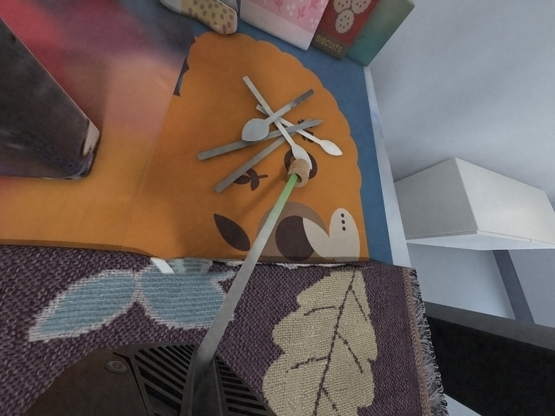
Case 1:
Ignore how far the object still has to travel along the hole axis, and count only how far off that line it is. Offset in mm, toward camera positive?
3.4 mm

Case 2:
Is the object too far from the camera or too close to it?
Too close to the camera, by 3.4 mm.

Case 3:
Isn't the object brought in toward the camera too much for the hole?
Yes

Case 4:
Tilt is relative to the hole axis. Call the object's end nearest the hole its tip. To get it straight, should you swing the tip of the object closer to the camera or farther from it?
farther

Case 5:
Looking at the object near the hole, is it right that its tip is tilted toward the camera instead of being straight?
Yes

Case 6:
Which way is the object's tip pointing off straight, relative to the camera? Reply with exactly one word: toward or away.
toward

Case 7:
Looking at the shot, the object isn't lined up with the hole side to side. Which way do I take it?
Right

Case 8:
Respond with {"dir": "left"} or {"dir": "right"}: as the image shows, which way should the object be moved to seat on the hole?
{"dir": "right"}

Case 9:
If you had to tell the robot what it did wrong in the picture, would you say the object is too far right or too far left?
I'd say it's too far left.

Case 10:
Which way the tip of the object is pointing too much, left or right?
It points too much to the right.
